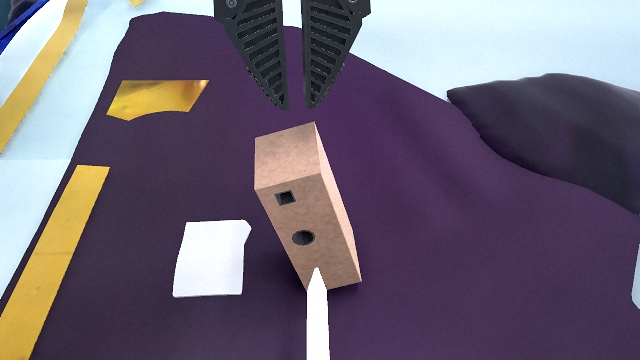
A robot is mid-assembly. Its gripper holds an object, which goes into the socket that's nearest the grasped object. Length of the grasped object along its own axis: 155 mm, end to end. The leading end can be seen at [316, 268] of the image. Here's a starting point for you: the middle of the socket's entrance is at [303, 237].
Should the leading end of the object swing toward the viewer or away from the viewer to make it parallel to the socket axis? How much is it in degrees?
12 degrees toward

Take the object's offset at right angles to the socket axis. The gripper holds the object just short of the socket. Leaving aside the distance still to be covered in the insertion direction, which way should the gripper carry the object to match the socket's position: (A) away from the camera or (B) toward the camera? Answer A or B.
A

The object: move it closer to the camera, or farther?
Farther

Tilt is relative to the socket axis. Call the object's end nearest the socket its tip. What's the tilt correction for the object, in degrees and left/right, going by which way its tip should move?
3° left

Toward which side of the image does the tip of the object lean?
Right
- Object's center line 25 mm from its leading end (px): [317, 307]
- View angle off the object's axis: 40 degrees
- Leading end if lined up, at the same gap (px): [306, 277]
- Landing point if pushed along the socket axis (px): [312, 228]
